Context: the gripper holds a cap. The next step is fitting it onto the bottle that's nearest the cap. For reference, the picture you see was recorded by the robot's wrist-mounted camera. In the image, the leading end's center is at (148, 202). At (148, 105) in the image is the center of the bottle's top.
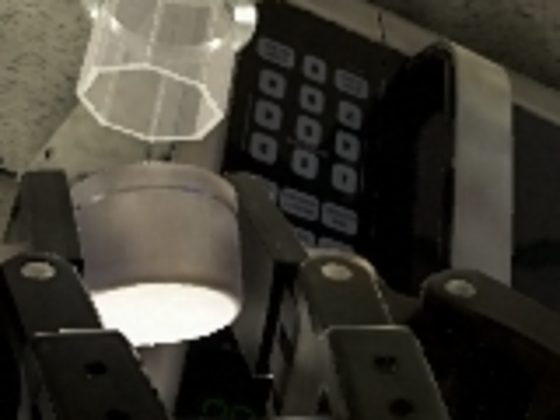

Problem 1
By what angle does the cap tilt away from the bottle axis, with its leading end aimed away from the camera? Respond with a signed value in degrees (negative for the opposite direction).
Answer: 3
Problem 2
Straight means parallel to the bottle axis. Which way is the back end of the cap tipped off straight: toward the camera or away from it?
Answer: The back end is tipped toward the camera.
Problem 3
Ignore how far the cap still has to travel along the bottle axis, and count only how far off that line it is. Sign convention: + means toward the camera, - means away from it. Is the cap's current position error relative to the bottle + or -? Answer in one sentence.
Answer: The error is -.
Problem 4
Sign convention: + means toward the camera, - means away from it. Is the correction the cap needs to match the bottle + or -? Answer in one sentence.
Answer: The correction is +.
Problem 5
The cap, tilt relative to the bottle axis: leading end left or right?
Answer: left
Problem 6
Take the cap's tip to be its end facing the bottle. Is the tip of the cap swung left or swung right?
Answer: It's swung left.
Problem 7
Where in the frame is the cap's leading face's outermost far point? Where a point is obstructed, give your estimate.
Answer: (140, 238)
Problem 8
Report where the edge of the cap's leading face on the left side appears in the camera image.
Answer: (60, 202)
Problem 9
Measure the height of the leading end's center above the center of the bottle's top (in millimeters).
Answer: 12.6 mm
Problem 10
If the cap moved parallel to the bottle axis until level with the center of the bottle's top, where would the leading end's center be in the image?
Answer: (161, 142)
